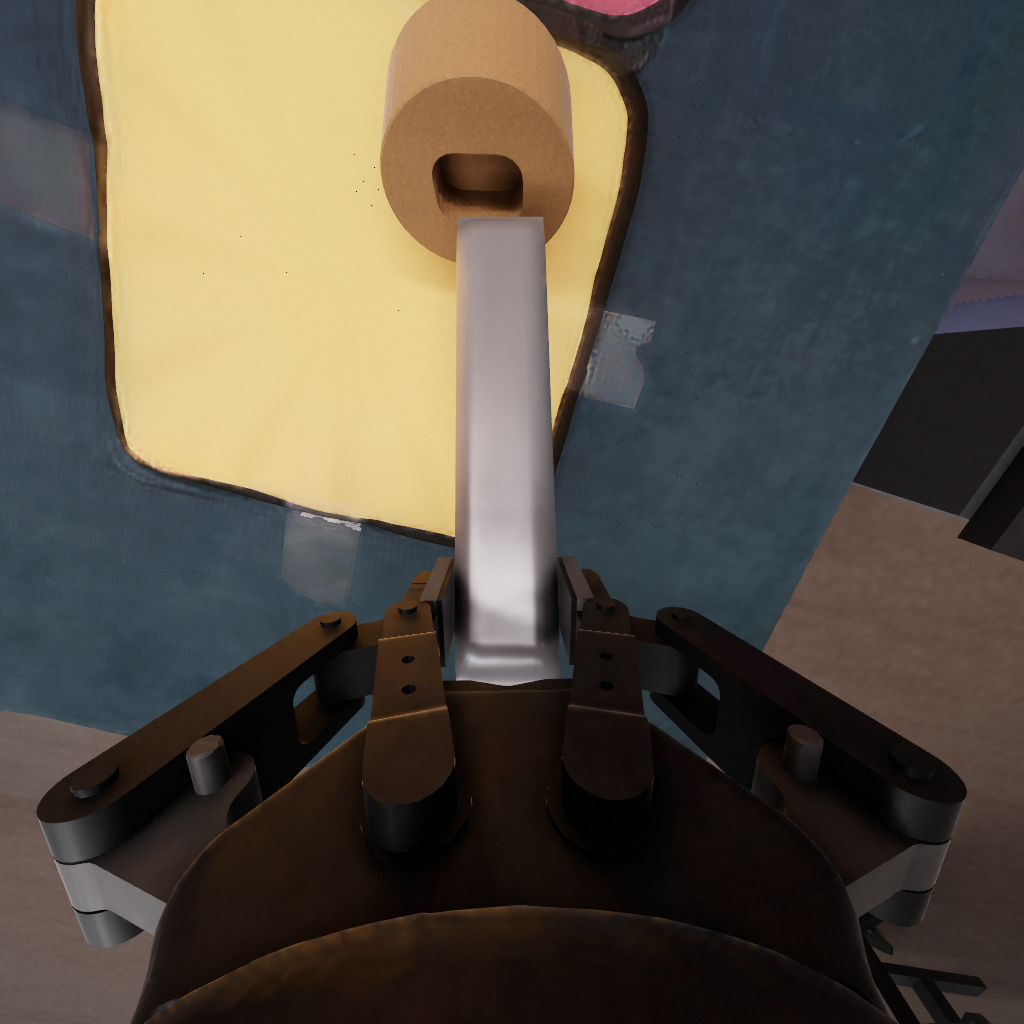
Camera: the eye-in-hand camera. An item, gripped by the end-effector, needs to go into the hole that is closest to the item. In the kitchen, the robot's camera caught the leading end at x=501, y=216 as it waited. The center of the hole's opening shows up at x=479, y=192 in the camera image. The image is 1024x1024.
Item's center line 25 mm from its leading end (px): x=501, y=268
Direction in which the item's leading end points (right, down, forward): [-0.02, -0.99, 0.16]
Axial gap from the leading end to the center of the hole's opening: 11 mm
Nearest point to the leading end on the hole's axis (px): x=478, y=213

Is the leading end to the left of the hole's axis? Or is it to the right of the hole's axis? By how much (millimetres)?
10 mm right

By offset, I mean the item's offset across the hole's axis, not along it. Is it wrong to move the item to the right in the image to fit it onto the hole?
Yes

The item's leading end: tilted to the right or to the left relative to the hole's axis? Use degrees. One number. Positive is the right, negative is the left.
-1

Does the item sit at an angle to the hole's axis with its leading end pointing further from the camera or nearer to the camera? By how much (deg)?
3 degrees nearer

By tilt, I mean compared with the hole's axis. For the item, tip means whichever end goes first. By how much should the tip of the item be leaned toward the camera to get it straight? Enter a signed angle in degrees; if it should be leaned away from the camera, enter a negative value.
-3°
